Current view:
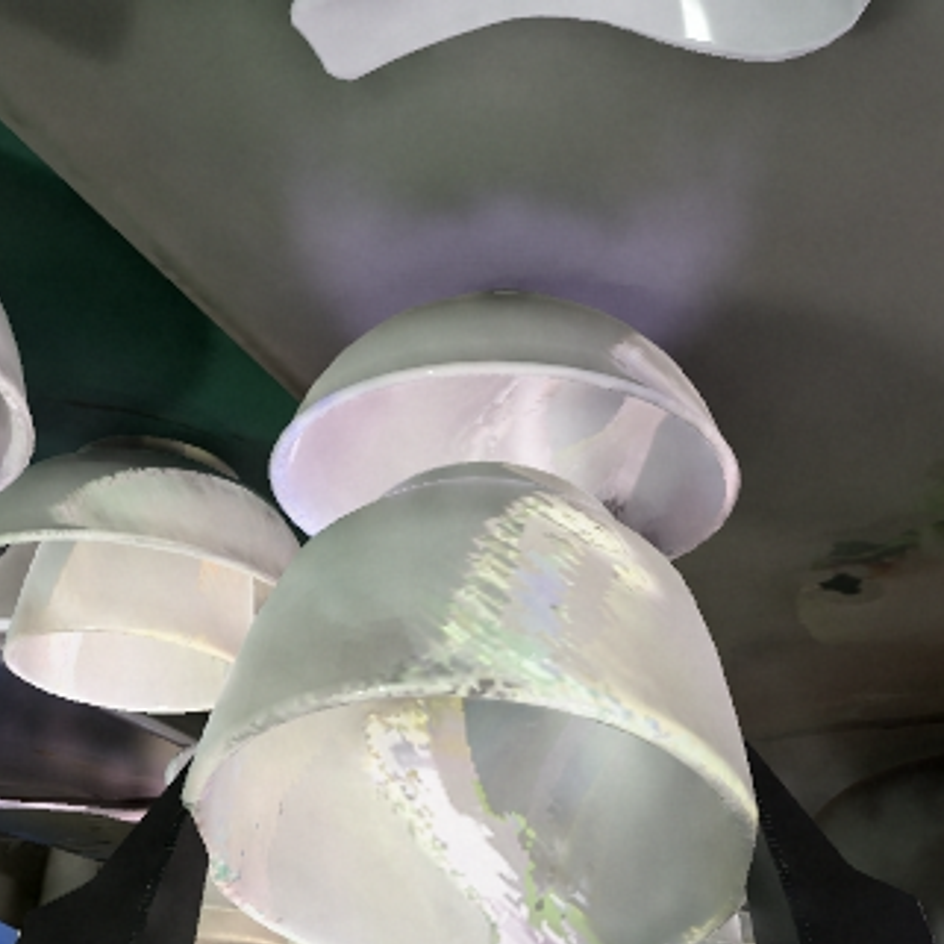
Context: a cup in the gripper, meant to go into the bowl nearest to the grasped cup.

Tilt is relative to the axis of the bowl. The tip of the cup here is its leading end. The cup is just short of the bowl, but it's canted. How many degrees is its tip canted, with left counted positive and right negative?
-2°
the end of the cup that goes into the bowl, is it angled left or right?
right
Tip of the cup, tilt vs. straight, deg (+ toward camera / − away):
-18°
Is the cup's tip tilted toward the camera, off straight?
No.
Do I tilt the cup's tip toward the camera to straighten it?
Yes.
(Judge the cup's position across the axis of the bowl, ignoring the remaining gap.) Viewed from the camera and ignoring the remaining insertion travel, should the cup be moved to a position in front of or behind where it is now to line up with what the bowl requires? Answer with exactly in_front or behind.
behind
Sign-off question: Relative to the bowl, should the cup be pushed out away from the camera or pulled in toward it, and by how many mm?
Out away from the camera, 40.5 mm
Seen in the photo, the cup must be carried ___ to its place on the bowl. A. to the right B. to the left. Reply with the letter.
A
